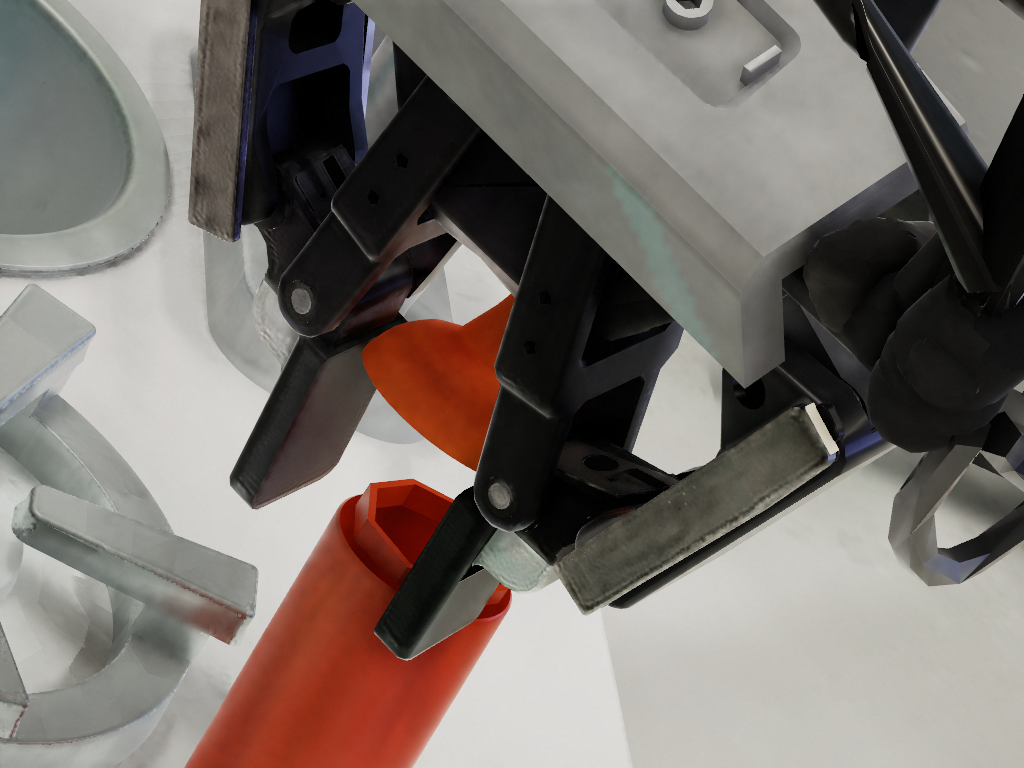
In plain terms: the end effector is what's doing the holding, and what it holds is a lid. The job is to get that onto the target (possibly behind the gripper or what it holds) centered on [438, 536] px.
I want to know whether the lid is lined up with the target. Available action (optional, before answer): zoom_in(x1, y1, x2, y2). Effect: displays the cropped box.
zoom_in(140, 238, 670, 768)
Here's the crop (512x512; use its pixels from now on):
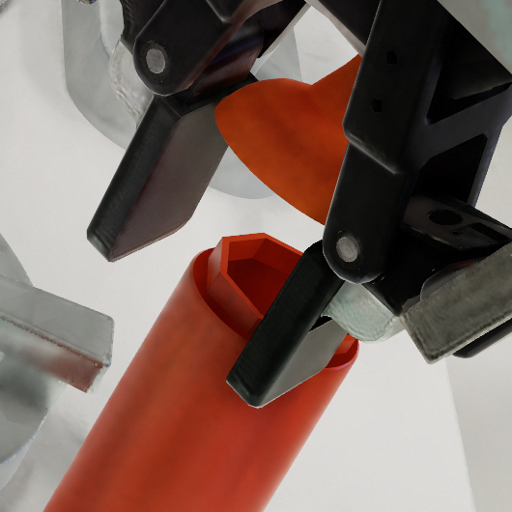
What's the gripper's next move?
Tilt the lid's tail end 4.5° left and 8.7° toward the camera, pivoting on its lower end. Shift the lid 10.4 mm right and 13.6 mm away from the camera. Then slide it straight on.
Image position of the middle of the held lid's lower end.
(296, 171)
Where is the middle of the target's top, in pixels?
(288, 288)
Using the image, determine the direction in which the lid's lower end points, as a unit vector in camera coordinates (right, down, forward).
[-0.61, 0.73, 0.30]
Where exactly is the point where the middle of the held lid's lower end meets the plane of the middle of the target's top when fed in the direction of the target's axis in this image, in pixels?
(218, 285)
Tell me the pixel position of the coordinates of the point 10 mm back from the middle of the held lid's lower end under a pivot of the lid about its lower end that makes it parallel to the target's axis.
(326, 128)
